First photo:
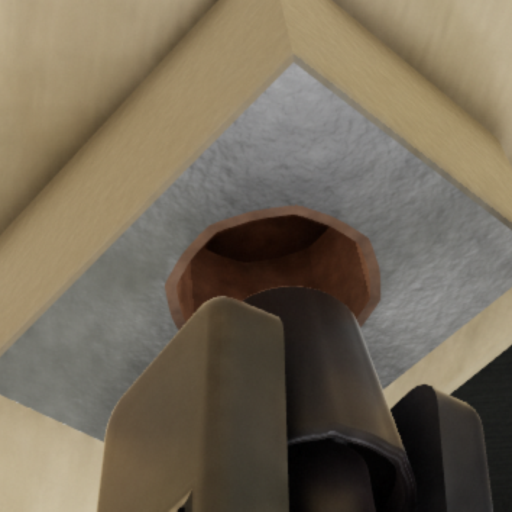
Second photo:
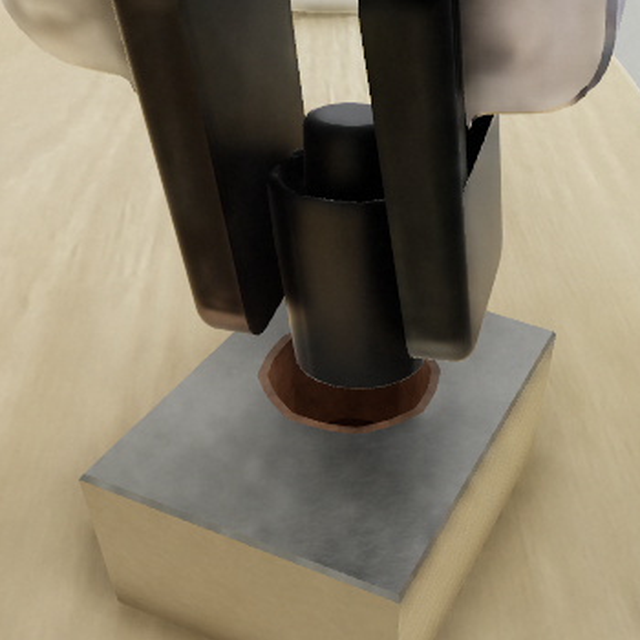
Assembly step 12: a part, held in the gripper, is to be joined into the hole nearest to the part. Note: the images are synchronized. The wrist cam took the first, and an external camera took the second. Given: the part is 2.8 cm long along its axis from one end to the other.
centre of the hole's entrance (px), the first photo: (275, 292)
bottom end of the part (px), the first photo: (286, 346)
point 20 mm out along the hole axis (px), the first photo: (299, 439)
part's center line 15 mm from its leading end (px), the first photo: (303, 448)
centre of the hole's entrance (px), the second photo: (350, 372)
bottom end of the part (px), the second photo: (361, 354)
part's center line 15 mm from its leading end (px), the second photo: (356, 238)
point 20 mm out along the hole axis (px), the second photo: (349, 232)
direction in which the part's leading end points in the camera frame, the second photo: [-0.05, 0.78, 0.62]
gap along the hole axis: 5 mm
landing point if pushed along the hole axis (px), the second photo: (361, 386)
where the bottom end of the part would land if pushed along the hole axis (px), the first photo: (280, 312)
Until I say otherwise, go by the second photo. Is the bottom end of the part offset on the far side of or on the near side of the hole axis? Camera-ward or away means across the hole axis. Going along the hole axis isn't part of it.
near side
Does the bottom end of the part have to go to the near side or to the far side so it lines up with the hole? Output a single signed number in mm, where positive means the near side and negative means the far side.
-3
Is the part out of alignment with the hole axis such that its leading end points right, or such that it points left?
right
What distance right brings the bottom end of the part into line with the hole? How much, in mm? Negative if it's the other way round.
-1
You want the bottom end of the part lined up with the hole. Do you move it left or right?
left
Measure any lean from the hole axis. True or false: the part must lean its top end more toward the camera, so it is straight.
True
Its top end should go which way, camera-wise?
Toward the camera.
